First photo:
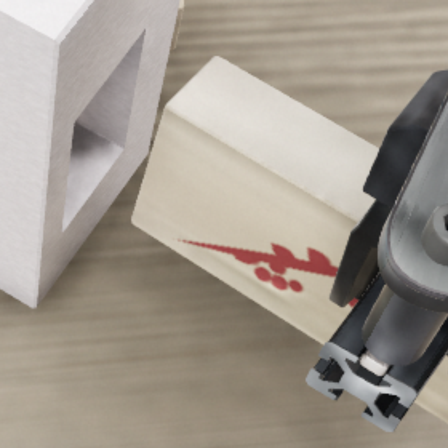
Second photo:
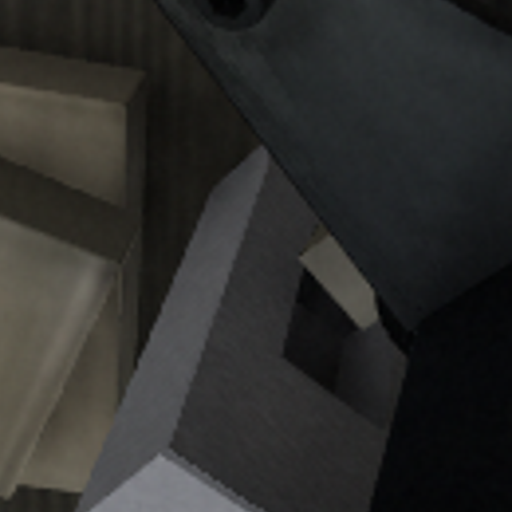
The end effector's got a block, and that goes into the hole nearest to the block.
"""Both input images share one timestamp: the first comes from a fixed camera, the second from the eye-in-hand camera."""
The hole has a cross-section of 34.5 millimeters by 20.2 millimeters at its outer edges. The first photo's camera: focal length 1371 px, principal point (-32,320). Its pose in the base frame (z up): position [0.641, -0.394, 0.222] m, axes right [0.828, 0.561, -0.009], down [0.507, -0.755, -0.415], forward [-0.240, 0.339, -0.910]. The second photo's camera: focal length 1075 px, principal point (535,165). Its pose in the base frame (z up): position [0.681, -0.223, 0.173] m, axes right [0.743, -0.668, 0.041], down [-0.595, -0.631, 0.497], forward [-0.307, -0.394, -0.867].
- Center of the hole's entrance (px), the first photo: (101,136)
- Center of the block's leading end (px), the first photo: (170,141)
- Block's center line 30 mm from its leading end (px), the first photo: (330,239)
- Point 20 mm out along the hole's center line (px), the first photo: (210,197)
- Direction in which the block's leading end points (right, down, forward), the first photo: [-0.79, -0.54, 0.29]
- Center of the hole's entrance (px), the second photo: (347,321)
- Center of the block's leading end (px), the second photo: (354,252)
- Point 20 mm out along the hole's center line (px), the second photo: (436,250)
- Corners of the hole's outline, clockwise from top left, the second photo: (314,224), (400,294), (384,432), (281,356)
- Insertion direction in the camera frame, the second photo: [-0.74, 0.59, 0.31]
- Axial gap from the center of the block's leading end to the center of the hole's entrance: 8.9 mm
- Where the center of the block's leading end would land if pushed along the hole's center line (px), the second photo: (316,283)
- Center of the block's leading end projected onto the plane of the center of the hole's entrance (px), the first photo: (123,115)

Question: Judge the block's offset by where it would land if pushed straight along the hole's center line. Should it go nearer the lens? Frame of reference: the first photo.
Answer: Yes

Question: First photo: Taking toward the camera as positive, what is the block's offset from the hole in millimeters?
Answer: -6.4 mm

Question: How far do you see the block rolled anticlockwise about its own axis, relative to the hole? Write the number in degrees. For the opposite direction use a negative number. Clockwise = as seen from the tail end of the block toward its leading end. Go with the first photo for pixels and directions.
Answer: -11

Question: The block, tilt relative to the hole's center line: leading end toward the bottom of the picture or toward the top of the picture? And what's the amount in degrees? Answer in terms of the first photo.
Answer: Up, 2°

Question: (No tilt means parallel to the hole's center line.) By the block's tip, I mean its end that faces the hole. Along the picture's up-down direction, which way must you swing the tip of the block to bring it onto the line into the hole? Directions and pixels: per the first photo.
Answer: Downward

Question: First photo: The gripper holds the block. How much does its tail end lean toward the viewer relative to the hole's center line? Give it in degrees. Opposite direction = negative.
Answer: 3

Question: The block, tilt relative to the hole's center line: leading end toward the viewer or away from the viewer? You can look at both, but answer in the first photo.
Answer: Away

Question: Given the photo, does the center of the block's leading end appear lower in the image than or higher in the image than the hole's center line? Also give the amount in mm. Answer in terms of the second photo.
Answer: Higher, 7.9 mm

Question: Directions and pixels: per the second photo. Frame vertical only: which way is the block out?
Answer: Toward the top
